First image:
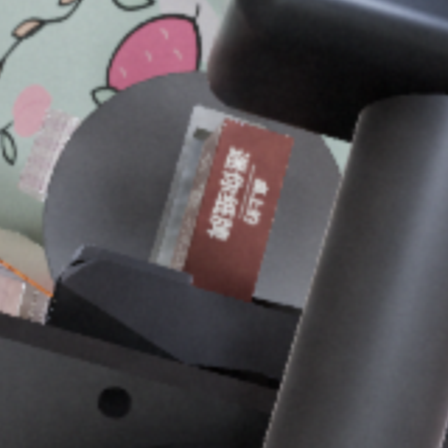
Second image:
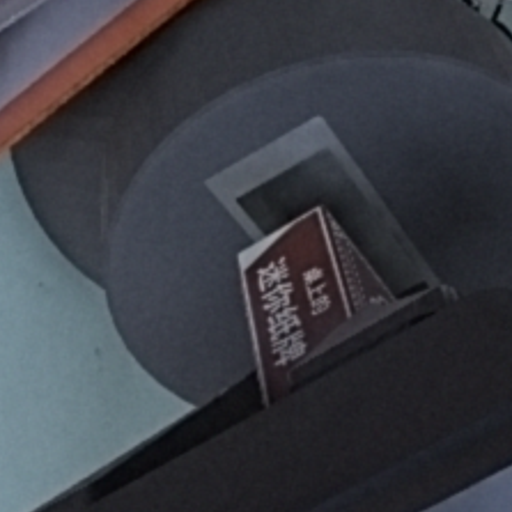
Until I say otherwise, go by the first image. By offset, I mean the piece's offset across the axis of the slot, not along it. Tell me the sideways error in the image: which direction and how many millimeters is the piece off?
Left, 1.4 mm
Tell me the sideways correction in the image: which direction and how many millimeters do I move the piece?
Right, 1.4 mm
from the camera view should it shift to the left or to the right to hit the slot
to the right
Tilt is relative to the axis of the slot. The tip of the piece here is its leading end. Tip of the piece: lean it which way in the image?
Left
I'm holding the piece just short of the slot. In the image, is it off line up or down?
down
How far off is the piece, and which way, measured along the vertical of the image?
6.8 mm toward the bottom
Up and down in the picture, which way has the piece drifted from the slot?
Down
